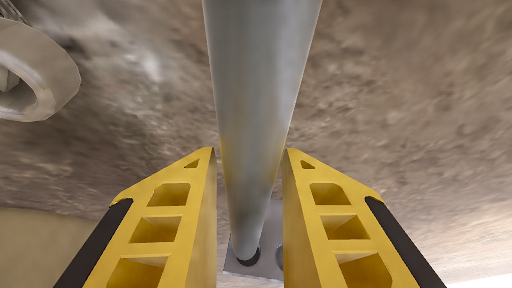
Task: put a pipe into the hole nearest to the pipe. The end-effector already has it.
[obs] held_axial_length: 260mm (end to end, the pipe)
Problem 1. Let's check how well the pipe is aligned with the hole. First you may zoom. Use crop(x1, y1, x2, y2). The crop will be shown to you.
crop(190, 188, 290, 288)
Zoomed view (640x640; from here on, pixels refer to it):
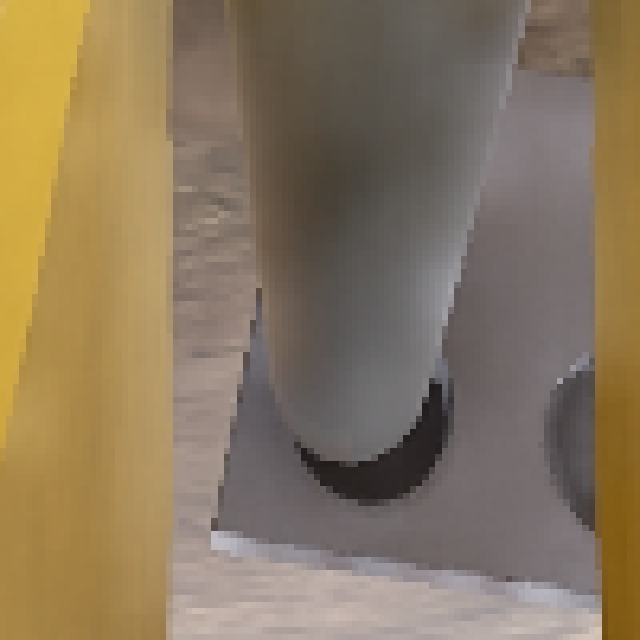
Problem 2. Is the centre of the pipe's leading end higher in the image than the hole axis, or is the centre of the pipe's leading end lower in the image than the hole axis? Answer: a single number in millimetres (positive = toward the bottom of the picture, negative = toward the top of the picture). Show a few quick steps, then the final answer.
Leading end at [351, 367], hole at [371, 401]
Gap along the axis ≈ 1.7 mm
Pushed straight in, it lands at [350, 370]
Its miss has a component of 30.3 px toward the top of the picture
Scale that way ≈ 6.87 px/mm
Offset = 30.3 / 6.87 = 4.4 mm
Answer: -4.4
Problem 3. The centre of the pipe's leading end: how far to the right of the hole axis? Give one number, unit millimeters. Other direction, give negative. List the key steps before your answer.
Leading end at [351, 367], hole at [371, 401]
Gap along the axis ≈ 1.7 mm
Pushed straight in, it lands at [350, 370]
Its miss has a component of 22.4 px to the left
Scale that way ≈ 6.31 px/mm
Offset = 22.4 / 6.31 = 3.5 mm
Answer: -3.5
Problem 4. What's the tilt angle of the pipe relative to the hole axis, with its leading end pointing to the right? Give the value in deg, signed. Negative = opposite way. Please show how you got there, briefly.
Leading end at [351, 367]
50 mm back along its center line: [357, 276]
If it were straight, that would be at [376, 262]
The difference has a component of 18.2 px to the left
At about 7.72 px/mm, that's 18.2 / 7.72 = 2.4 mm
Its rear end leans asin(2.4 / 50) = 3° that way, so its leading end points to the right
Answer: 3
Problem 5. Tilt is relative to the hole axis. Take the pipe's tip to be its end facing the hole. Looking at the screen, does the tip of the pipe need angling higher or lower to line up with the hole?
Lower
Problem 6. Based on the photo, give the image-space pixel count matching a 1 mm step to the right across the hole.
6.3
